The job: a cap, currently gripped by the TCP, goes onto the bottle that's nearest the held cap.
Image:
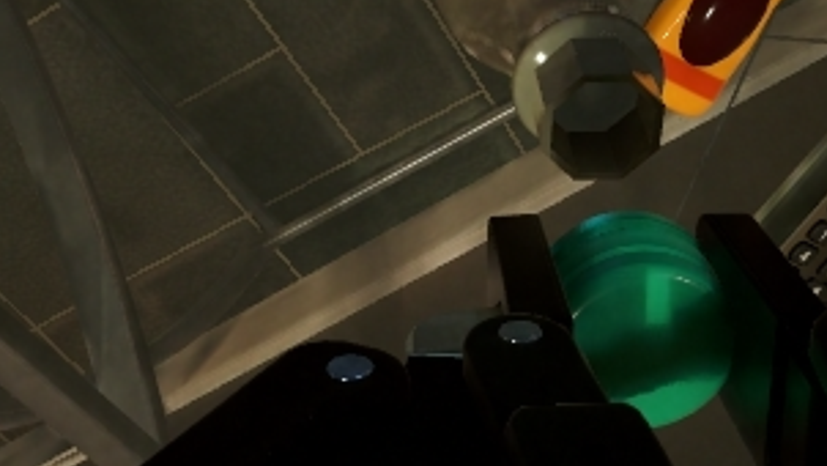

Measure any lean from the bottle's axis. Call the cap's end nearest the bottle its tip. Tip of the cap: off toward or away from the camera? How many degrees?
Away, 8°

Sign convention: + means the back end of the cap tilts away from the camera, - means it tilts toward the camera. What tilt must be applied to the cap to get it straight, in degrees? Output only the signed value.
+8

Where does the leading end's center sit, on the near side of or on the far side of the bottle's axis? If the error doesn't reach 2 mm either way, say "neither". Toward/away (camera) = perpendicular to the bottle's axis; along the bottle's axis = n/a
Far side

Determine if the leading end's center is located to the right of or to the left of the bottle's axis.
Left
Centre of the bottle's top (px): (603, 129)
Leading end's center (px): (621, 289)
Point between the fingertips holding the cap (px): (615, 272)
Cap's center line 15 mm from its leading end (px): (640, 347)
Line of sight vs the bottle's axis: 32 degrees
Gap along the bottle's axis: 29.6 mm
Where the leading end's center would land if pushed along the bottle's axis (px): (588, 178)
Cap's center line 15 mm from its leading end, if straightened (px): (642, 359)
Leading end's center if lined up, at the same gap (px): (639, 236)
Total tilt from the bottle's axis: 8 degrees
